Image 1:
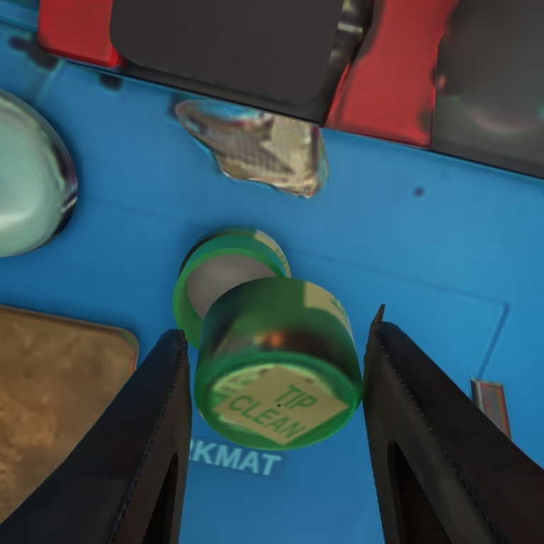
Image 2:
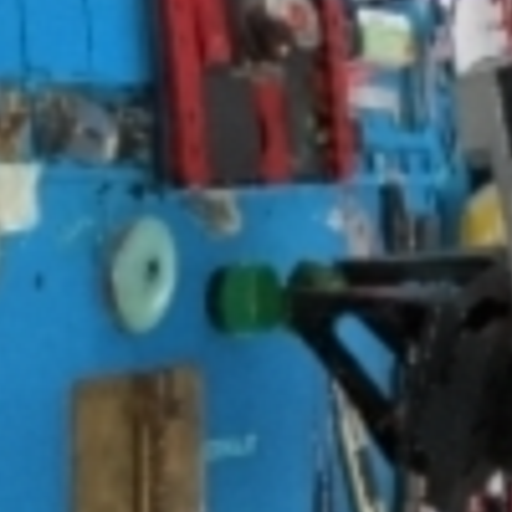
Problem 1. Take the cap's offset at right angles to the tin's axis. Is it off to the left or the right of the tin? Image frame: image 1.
right
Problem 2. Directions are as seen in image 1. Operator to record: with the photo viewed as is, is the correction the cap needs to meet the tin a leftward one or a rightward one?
Leftward
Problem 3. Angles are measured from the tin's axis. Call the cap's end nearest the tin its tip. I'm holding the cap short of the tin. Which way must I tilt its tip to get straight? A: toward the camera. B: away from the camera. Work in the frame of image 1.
B
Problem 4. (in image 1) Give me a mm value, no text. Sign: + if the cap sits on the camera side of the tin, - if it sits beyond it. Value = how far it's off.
-2.9
